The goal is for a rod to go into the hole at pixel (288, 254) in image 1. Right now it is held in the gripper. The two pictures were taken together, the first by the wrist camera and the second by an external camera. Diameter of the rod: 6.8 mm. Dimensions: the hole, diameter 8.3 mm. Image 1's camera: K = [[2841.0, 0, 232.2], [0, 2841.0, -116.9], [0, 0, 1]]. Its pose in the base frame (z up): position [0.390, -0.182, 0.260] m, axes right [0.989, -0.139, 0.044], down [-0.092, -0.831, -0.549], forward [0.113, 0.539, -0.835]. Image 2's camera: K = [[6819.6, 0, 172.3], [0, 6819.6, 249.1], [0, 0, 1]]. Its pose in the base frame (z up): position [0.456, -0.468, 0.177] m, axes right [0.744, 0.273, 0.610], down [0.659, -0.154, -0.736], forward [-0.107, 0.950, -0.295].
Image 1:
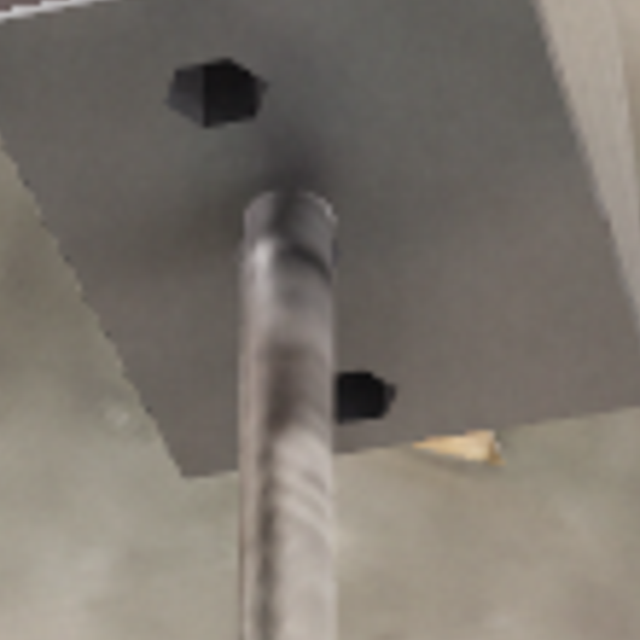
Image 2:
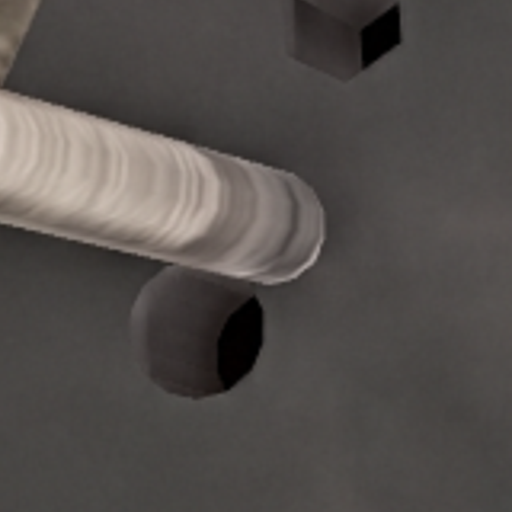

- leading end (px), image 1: (288, 215)
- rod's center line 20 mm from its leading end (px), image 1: (286, 442)
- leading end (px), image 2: (269, 226)
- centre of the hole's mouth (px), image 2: (196, 328)
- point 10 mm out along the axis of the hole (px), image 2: (153, 314)
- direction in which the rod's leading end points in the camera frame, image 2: [0.30, 0.07, 0.95]
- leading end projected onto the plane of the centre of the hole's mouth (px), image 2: (278, 230)
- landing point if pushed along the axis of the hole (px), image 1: (288, 195)

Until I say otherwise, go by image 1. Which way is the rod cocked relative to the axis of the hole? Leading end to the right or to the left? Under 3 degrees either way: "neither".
neither

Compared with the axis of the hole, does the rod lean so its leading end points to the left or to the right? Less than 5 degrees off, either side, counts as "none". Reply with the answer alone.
none

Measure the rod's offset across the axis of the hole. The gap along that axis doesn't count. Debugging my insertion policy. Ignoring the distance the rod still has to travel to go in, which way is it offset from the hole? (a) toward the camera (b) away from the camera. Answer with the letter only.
a

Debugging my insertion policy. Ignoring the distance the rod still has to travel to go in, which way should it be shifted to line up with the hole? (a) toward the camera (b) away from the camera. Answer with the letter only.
b

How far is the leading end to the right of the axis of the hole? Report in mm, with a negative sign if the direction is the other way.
0

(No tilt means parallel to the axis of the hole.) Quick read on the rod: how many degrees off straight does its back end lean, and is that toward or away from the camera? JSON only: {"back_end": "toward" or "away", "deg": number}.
{"back_end": "away", "deg": 3}

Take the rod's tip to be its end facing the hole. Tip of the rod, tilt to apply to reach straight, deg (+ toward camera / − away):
-3°
